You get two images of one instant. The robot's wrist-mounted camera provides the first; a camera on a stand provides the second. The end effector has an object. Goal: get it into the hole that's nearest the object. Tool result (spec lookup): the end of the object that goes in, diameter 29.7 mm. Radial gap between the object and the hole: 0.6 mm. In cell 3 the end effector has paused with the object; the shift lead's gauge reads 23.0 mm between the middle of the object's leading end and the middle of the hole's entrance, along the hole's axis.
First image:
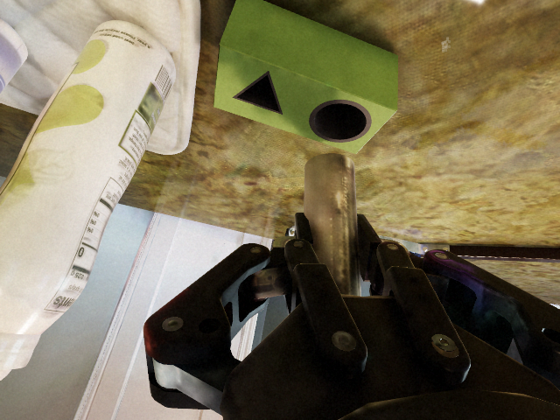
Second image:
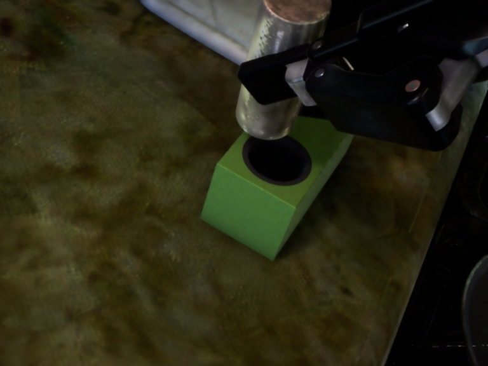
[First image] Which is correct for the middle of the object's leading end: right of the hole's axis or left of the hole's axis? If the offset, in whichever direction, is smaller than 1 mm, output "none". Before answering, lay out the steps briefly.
Leading end at (329, 166), hole at (339, 123)
Gap along the axis ≈ 23.0 mm
Pushed straight in, it lands at (332, 136)
Its miss has a component of 5.0 px left
Scale that way ≈ 1.63 px/mm
Offset = 5.0 / 1.63 = 3.1 mm
Answer: Left
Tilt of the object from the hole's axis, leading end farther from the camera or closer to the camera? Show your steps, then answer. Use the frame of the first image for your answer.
If it were straight, the object would be seen about 56° from end-on
It's seen about 60° from end-on
Its tail end leans 60 - 56 = 4° farther from the camera, so its leading end points closer to the camera
Answer: Closer
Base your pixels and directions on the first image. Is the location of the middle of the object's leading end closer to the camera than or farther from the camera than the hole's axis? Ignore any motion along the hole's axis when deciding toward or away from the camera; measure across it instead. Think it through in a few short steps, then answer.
The first image: leading end at (329, 166), hole at (339, 123)
The second image: leading end at (265, 116), hole at (277, 158)
Let g be the gap along the axis, d the offset away from the first image's camera, and s the offset to the right in the first image
s ≈ -3.1 mm
In the first image it looks 25.4 mm out along the axis: 0.74 g + 0.67 d + 0.01 s = 25.4
In the second image it looks -12.7 mm across the axis (right is positive): -0.99 d + 0.16 s = -12.7
Solving: g = 23.2 mm, d = 12.3 mm
Answer: Farther
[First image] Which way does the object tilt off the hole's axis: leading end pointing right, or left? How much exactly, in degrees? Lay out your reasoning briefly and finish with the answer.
Leading end at (329, 166)
50 mm back along its center line: (330, 246)
If it were straight, that would be at (319, 243)
The difference has a component of 11.7 px right
At about 1.87 px/mm, that's 11.7 / 1.87 = 6.3 mm
Its tail end leans asin(6.3 / 50) = 7° that way, so its leading end points left
Answer: 7° left
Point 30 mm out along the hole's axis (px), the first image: (334, 164)
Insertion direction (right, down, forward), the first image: [0.17, -0.90, 0.41]
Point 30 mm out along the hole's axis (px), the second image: (292, 117)
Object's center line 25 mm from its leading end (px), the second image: (274, 83)
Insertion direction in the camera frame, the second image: [-0.22, 0.64, 0.74]
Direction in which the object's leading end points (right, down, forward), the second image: [-0.15, 0.56, 0.82]
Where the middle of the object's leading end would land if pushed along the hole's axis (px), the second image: (254, 147)
